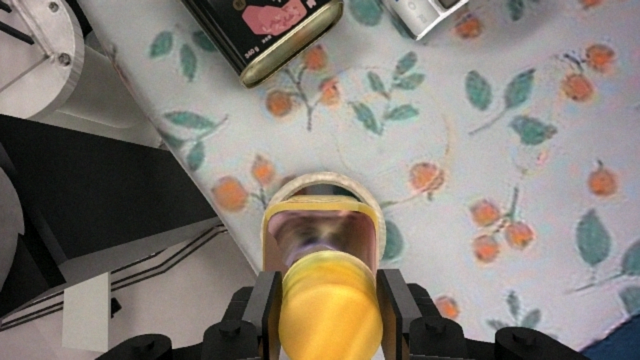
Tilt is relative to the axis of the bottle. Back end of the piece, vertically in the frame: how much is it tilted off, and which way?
17.0°, down
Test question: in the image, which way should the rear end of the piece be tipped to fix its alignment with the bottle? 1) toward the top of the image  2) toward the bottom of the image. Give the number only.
1
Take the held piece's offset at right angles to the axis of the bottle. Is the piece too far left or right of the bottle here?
right
